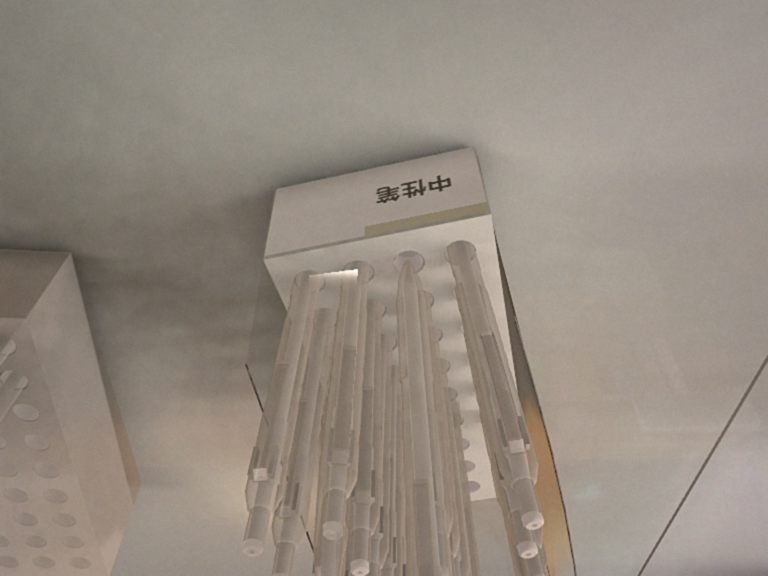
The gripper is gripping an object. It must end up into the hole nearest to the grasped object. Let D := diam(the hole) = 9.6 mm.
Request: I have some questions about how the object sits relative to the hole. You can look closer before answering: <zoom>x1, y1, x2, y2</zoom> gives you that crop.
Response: <zoom>340, 210, 450, 320</zoom>
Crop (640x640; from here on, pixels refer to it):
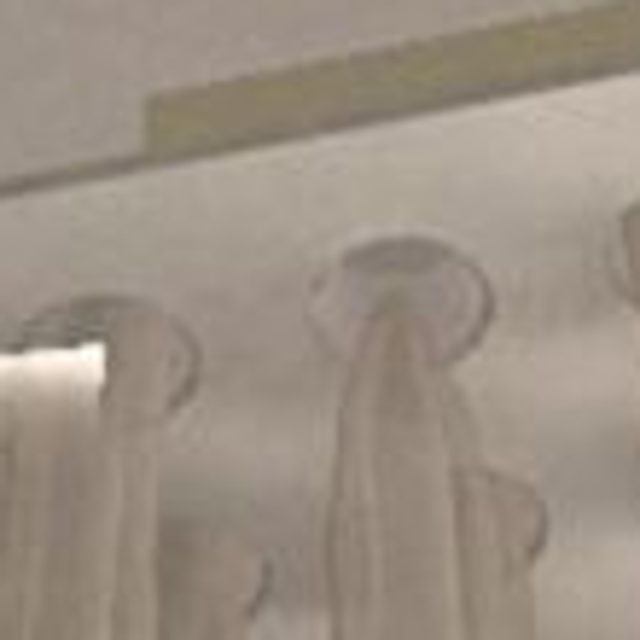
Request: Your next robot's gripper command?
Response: Shift the object 3 mm to the far side. Then push it straight in.
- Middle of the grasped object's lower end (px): (394, 288)
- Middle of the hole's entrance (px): (400, 308)
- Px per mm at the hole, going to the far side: 13.6
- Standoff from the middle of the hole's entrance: 1 mm
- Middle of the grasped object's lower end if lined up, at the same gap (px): (401, 324)
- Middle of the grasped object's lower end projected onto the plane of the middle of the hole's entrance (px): (393, 272)
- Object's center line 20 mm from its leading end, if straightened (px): (414, 530)
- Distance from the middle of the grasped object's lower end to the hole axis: 3 mm
